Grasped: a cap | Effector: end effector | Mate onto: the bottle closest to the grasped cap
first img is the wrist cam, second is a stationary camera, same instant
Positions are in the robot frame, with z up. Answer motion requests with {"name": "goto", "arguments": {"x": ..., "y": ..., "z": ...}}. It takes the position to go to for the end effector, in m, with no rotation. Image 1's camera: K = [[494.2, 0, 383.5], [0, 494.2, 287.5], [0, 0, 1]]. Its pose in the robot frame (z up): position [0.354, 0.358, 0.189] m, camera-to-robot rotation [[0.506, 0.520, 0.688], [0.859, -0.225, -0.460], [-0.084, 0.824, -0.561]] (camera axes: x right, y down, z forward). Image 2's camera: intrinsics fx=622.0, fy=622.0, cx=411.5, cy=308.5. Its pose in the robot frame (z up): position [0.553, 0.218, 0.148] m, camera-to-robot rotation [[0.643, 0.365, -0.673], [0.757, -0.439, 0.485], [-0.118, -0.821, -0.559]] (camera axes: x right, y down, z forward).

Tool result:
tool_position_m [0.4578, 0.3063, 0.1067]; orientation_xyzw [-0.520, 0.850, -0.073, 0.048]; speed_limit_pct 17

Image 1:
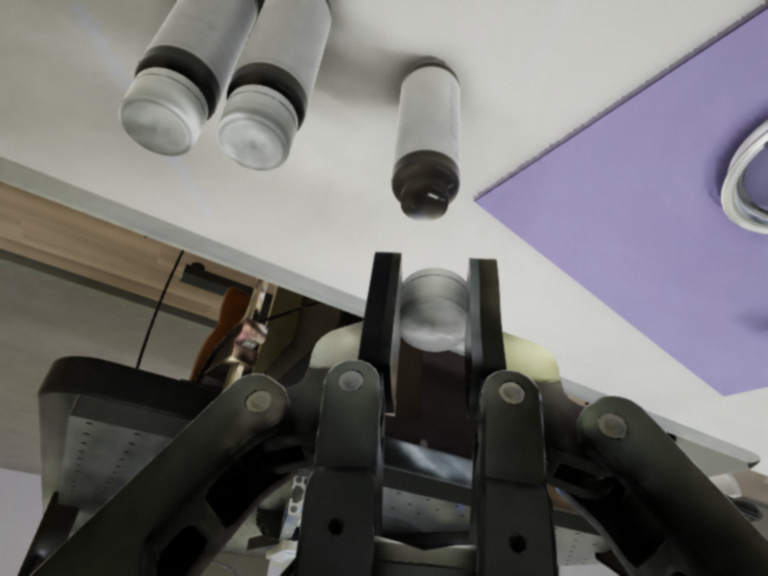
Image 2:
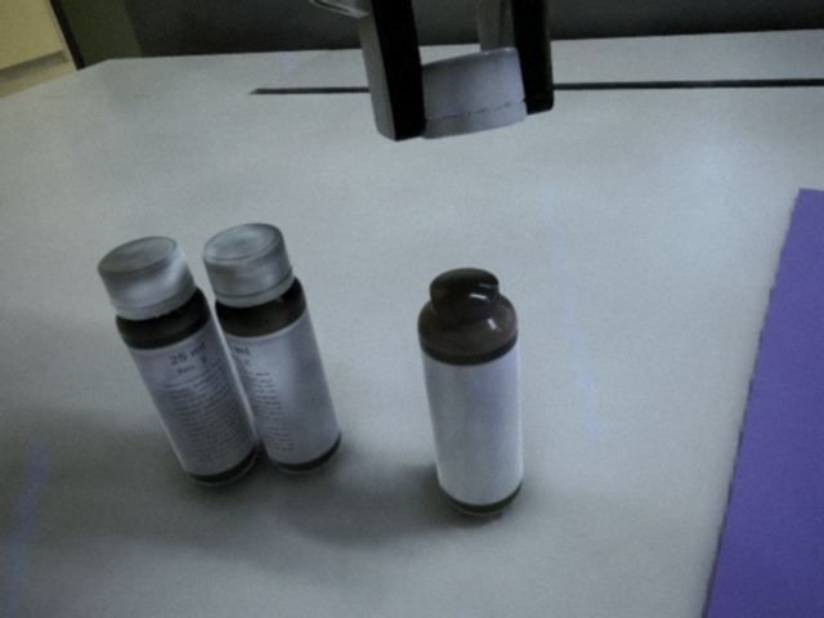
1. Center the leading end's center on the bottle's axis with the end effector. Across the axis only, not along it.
{"name": "goto", "arguments": {"x": 0.4554, "y": 0.3024, "z": 0.1067}}
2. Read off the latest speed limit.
17%
